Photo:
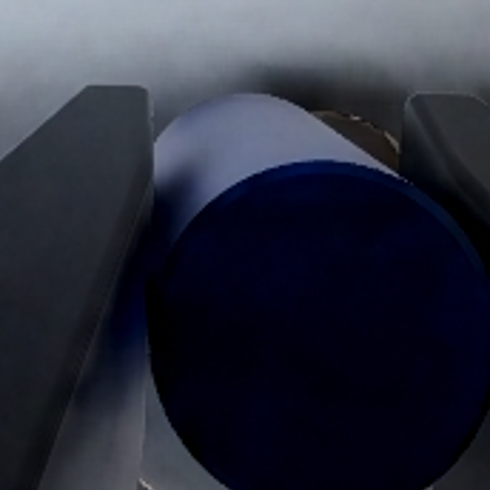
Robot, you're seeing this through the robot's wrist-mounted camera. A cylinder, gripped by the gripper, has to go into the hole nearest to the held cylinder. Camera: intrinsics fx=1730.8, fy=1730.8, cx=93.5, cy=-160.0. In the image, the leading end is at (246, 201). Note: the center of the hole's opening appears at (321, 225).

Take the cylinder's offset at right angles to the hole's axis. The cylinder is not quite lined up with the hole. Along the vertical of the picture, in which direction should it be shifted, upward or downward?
Downward

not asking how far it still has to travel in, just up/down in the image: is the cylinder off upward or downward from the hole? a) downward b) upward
b

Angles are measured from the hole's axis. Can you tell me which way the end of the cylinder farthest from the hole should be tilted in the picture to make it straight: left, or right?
Left

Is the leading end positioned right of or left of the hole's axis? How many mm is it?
Left, 5.7 mm

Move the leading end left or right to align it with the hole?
Right
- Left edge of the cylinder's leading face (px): (137, 201)
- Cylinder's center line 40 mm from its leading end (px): (300, 298)
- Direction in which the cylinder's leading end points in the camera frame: [0.02, 0.08, 1.00]

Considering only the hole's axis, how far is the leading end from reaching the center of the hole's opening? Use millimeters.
Hard to tell when looking along the axis: about 0 to 9 mm. A side view would settle it.
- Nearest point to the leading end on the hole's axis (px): (323, 229)
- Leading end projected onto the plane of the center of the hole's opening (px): (245, 198)
